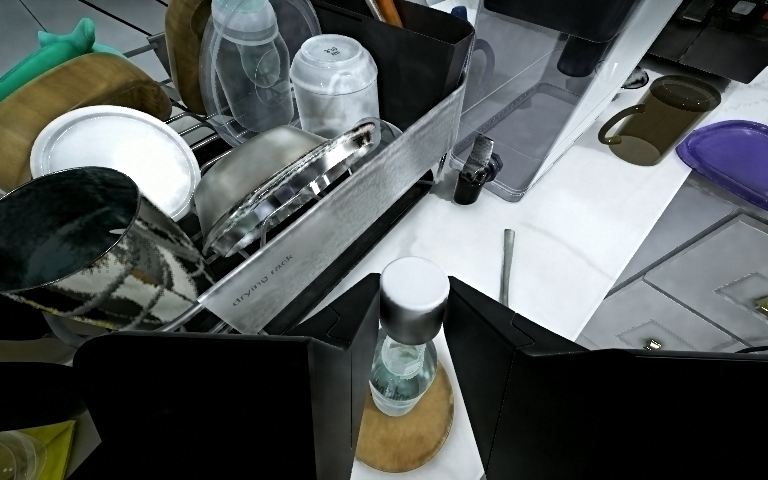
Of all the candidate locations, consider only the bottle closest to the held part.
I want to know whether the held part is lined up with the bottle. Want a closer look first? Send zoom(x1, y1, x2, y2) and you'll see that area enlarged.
zoom(340, 250, 480, 390)
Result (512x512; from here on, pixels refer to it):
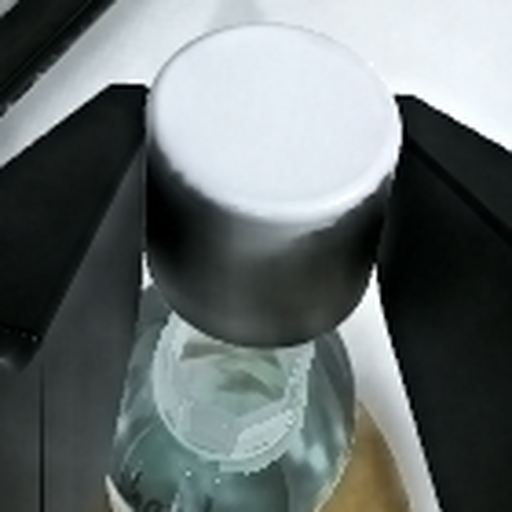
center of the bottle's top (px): (237, 346)
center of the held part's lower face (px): (257, 244)
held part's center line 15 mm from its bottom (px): (268, 151)
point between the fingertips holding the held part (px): (239, 138)
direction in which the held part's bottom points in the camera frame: [0.00, 0.75, 0.67]
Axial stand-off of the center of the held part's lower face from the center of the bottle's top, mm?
Hard to tell when looking along the axis: probably 16 to 29 mm. A side view would settle it.
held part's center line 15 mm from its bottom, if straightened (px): (270, 187)
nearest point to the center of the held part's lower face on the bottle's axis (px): (250, 291)
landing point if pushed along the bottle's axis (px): (244, 305)
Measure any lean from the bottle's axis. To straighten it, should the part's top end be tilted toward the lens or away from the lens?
Toward the lens, 13.7 degrees.
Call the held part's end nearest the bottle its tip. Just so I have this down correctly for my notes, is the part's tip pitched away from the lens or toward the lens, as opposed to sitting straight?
Toward
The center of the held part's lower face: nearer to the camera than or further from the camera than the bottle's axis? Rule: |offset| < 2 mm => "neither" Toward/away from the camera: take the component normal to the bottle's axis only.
further
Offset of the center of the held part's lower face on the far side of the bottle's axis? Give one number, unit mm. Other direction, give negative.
4.8
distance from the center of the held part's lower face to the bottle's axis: 4.8 mm
